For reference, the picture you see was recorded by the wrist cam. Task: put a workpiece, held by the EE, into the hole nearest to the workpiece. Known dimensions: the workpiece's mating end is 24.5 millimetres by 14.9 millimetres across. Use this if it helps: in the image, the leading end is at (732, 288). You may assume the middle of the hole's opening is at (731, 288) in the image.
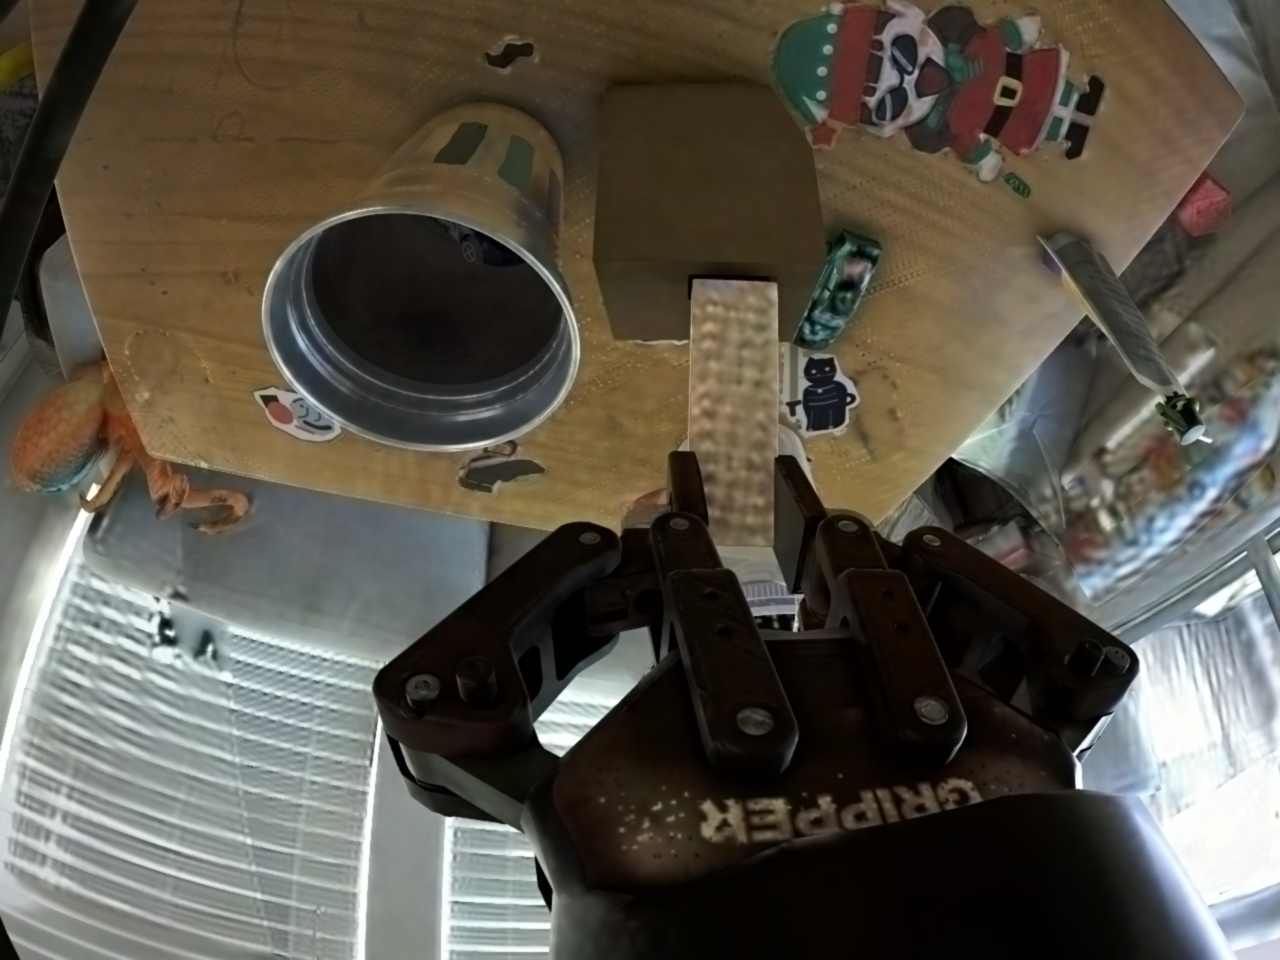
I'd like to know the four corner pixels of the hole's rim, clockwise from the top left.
(688, 274), (778, 276), (770, 301), (687, 299)
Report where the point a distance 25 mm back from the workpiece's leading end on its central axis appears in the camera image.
(732, 369)
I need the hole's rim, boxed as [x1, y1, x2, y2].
[687, 274, 778, 301]
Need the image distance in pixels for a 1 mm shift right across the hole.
3.2
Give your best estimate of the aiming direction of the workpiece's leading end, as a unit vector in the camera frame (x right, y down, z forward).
[0.03, -1.00, 0.05]
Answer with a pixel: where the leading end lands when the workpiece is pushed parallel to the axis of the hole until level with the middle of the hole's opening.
(732, 278)
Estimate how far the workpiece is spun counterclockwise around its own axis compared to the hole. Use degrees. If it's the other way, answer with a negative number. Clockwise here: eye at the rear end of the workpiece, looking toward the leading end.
0
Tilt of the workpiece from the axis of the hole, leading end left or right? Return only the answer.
right
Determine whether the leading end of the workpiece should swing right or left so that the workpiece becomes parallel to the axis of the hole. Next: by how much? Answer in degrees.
2 degrees left
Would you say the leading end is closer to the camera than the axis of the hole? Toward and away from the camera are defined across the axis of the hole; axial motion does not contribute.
yes
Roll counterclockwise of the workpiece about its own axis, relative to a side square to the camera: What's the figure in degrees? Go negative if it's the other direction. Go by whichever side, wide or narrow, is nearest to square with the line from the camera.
-5
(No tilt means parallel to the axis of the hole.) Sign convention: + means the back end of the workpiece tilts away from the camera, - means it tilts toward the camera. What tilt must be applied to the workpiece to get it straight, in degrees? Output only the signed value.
-7
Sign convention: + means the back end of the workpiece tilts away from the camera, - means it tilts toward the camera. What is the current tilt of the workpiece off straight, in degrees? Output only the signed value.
+7
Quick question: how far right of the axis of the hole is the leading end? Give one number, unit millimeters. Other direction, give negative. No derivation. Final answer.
0.5
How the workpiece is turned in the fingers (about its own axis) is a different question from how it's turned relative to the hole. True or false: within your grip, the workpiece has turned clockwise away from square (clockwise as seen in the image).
False
